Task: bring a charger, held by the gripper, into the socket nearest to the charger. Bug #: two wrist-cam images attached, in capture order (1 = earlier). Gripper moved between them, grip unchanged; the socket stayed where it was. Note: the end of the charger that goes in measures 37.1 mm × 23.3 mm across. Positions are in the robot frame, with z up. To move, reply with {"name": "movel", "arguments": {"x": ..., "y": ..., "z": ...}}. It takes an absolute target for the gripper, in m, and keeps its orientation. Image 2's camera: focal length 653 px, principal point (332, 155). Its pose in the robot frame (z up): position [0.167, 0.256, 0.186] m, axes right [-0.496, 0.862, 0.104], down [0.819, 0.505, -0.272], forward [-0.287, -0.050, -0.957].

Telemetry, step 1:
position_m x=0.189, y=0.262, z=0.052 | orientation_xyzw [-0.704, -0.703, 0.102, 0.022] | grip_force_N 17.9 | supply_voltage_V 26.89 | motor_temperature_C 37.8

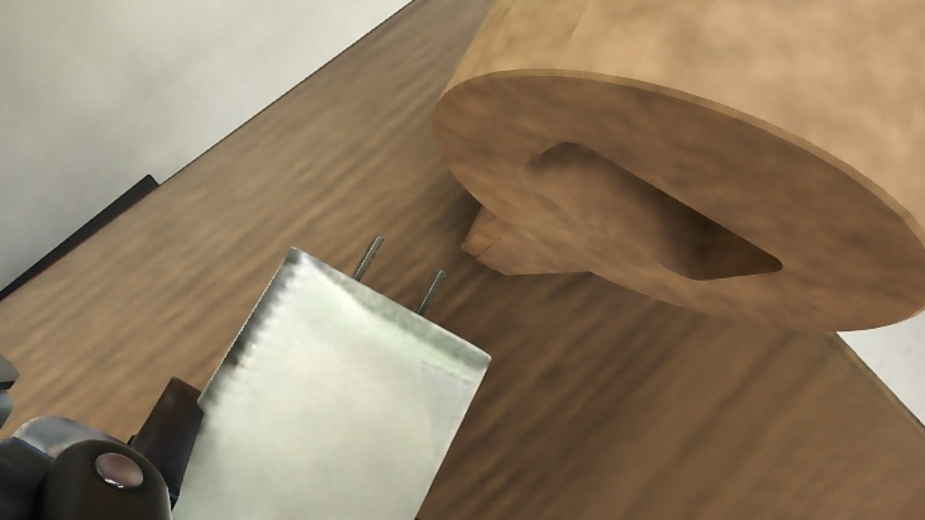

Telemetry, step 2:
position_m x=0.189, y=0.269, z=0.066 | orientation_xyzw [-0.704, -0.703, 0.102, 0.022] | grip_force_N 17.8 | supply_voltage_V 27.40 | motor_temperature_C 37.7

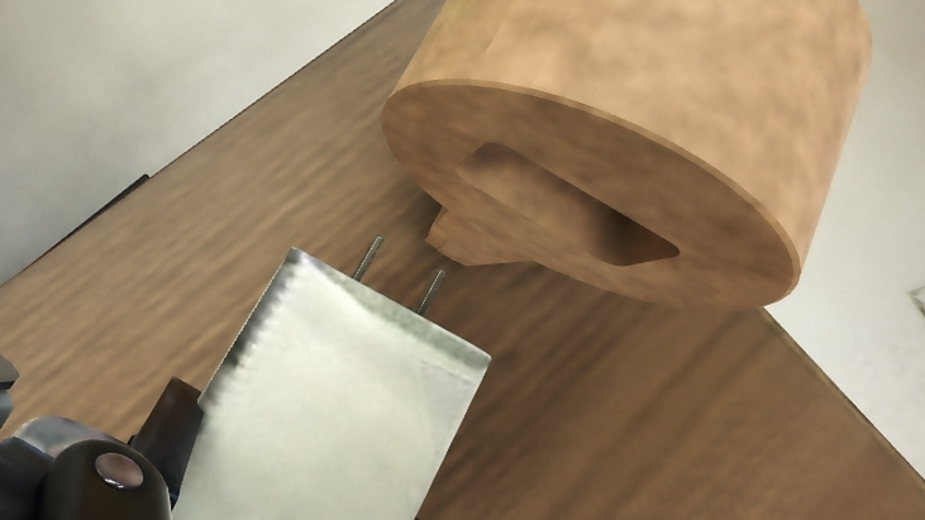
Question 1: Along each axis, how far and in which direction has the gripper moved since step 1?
x=0.000, y=0.007, z=0.014
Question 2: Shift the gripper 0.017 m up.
{"name": "movel", "arguments": {"x": 0.189, "y": 0.269, "z": 0.083}}
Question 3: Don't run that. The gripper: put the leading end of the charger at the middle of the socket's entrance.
{"name": "movel", "arguments": {"x": 0.168, "y": 0.289, "z": 0.067}}
